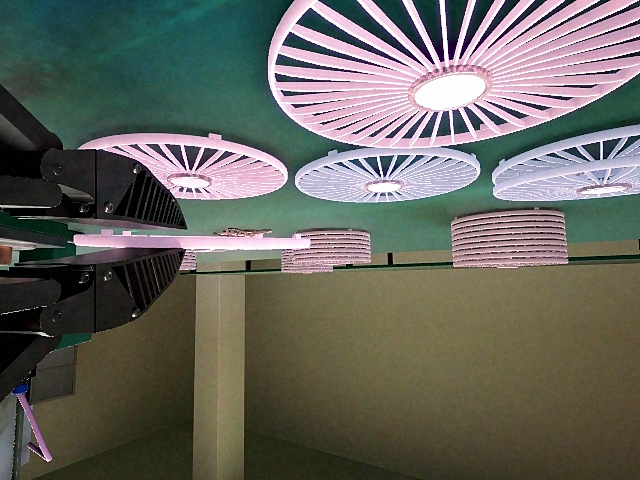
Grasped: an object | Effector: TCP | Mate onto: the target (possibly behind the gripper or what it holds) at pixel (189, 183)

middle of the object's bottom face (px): x=202, y=232
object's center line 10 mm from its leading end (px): x=202, y=247
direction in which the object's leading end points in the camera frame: [0.02, -1.00, -0.01]
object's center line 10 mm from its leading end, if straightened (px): x=202, y=247
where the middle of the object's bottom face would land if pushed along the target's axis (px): x=203, y=174
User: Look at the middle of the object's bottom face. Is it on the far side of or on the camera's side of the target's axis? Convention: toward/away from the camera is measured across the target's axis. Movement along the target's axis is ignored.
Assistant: camera's side
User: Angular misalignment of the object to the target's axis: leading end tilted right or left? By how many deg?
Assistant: 0 deg
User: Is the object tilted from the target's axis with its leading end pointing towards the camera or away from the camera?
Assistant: towards
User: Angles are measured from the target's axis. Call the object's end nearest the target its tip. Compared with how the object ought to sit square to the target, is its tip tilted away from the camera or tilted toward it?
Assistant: Toward it
